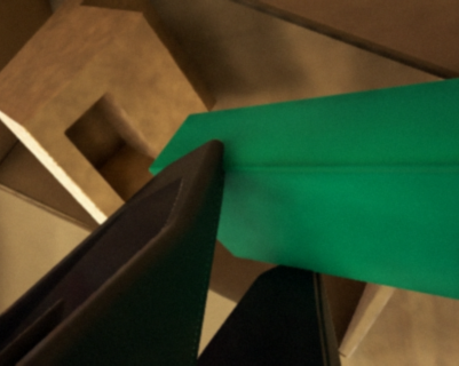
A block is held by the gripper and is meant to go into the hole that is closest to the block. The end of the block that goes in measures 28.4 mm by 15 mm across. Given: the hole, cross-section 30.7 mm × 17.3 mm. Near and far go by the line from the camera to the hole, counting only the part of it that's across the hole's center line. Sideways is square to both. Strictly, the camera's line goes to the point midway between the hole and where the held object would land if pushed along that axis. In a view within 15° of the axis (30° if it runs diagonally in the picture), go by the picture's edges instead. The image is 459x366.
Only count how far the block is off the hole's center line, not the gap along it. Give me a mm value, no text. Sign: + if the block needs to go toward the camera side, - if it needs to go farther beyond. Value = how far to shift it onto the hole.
-7.5

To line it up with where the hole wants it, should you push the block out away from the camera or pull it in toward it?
Push out

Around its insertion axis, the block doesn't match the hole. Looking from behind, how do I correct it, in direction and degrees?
Clockwise by 2.8°

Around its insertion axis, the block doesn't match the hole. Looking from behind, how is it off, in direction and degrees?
Counter-clockwise by 2.8°

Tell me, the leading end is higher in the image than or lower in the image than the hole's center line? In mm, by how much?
higher, 2.9 mm

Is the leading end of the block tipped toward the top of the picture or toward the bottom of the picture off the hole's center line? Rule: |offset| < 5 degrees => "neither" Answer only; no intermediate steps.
down

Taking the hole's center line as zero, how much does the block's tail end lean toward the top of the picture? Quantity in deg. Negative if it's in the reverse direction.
14.5

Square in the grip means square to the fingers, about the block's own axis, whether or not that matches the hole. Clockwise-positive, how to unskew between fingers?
+2.9°

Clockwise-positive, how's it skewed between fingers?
-2.9°
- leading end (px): (212, 187)
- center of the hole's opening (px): (118, 149)
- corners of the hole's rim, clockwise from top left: (63, 132), (108, 90), (167, 164), (126, 204)
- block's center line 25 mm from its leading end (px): (299, 190)
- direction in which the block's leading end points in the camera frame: [-0.53, -0.02, 0.85]
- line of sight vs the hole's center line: 28.6 degrees
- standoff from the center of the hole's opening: 56.9 mm
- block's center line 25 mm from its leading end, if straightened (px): (291, 229)
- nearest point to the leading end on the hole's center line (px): (230, 213)
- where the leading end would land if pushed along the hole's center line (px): (102, 129)
